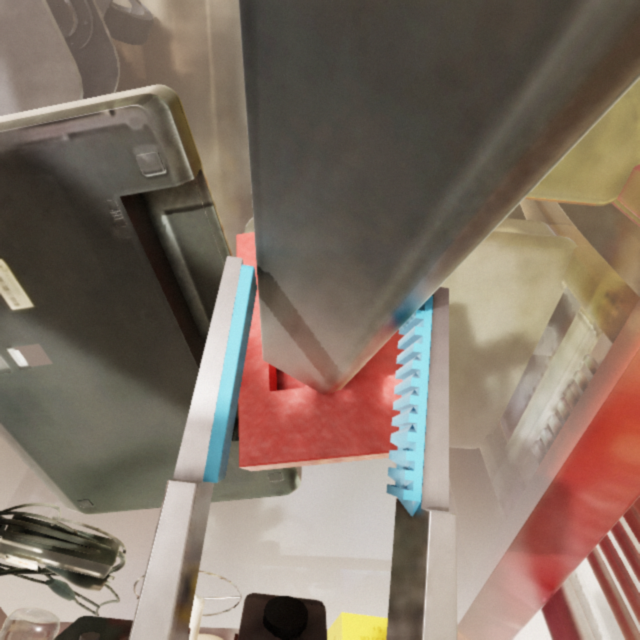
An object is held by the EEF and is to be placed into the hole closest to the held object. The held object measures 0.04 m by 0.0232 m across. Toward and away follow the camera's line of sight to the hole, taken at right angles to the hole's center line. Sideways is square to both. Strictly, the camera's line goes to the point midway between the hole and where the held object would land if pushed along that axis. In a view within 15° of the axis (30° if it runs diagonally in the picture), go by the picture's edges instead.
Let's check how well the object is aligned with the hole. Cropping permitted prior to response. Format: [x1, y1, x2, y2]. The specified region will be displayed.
[90, 110, 400, 420]
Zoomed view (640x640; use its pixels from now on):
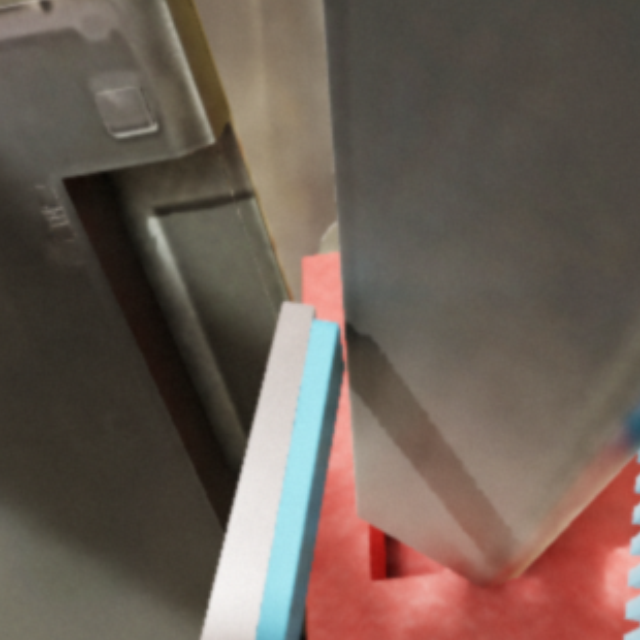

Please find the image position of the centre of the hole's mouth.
(450, 523)

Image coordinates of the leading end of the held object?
(455, 517)

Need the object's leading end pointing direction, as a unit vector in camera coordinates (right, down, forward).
[-0.10, 0.29, 0.95]

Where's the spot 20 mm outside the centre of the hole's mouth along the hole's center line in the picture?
(436, 498)

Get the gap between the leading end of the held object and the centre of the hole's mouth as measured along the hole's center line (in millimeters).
9.2 mm

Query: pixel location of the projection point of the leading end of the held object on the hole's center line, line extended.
(444, 512)

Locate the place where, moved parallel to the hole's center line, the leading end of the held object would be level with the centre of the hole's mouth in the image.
(461, 528)

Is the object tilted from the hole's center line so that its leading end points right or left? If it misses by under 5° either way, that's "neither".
left

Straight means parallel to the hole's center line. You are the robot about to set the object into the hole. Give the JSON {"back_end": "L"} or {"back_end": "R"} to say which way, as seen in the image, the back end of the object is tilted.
{"back_end": "R"}

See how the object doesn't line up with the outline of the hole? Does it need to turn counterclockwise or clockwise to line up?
counterclockwise

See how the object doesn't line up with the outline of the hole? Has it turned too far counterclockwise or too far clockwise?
clockwise

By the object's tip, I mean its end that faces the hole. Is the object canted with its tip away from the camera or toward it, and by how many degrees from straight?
Tip away from the camera, 11°

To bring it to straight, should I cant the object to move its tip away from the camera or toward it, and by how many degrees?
Tip toward the camera, 11°

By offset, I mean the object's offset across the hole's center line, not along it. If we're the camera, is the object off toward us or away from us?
toward us
